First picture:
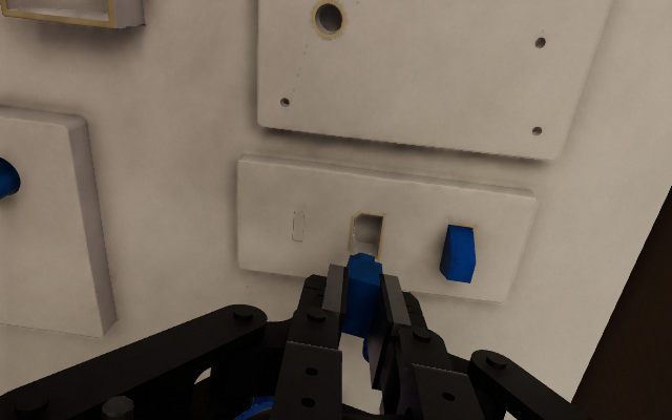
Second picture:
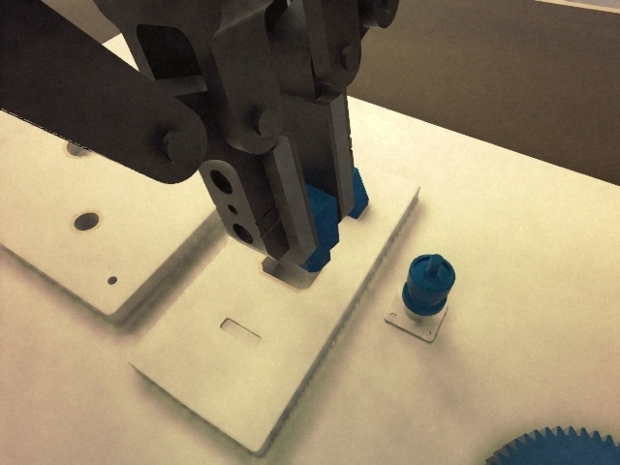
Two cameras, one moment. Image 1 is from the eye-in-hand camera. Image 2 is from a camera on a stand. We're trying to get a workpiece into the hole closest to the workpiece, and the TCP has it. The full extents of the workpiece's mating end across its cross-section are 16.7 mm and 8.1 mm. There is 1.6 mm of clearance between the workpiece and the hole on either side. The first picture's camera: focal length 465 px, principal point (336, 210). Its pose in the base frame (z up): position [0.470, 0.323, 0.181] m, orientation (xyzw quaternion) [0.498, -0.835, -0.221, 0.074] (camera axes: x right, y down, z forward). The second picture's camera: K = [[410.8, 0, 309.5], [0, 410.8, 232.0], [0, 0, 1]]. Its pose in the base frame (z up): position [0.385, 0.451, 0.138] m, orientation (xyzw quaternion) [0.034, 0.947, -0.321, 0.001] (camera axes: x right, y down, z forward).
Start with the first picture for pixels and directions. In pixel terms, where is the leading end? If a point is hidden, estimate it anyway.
(358, 272)

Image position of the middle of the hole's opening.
(366, 236)

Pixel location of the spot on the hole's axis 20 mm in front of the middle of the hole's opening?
(364, 263)

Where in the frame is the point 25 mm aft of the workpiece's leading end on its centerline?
(357, 307)

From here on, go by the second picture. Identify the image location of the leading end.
(303, 255)

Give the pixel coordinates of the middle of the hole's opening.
(290, 268)

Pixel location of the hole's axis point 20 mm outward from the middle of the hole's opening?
(286, 234)

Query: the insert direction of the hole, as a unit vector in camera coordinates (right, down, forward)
[0.02, 0.61, 0.79]

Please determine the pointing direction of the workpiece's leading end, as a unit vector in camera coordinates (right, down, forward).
[0.10, 0.67, 0.73]

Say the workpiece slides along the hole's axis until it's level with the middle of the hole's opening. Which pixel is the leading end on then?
(304, 280)

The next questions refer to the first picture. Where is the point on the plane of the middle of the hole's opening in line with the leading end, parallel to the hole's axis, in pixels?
(360, 250)

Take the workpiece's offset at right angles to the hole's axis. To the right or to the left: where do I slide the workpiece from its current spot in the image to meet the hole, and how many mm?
To the right, 1.9 mm

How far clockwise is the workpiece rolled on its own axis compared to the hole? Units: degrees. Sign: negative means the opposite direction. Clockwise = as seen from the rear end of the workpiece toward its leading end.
11

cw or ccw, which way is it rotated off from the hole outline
cw

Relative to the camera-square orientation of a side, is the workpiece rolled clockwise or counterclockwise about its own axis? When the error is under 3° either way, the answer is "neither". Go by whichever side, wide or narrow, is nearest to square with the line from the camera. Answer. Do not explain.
Clockwise

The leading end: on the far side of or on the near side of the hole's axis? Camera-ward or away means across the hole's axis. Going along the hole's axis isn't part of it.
Far side

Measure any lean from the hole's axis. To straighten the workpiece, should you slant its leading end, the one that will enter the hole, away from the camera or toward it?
toward

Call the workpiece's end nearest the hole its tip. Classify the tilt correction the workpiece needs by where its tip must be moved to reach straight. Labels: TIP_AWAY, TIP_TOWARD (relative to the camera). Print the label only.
TIP_TOWARD
